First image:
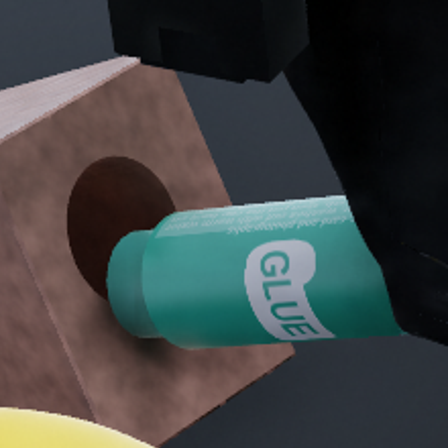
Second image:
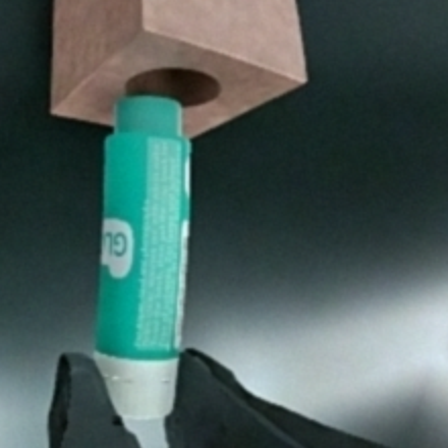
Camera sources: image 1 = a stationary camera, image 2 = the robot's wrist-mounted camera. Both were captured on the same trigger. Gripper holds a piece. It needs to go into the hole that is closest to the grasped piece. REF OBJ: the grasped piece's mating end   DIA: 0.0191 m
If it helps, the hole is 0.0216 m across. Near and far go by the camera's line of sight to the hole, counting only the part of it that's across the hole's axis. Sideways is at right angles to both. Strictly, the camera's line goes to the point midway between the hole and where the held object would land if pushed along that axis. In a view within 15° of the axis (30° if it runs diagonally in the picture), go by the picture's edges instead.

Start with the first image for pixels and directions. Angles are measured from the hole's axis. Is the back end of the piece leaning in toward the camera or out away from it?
away

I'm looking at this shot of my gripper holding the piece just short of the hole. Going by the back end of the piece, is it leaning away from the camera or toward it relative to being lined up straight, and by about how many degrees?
Away from the camera, 5°

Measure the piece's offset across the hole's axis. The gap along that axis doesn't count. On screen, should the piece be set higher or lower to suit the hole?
higher

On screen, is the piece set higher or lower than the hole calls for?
lower

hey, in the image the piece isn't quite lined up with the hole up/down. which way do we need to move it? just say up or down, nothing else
up

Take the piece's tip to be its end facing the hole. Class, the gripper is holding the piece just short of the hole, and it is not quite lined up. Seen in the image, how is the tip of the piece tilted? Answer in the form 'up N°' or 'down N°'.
up 6°

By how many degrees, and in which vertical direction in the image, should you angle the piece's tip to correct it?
6° down
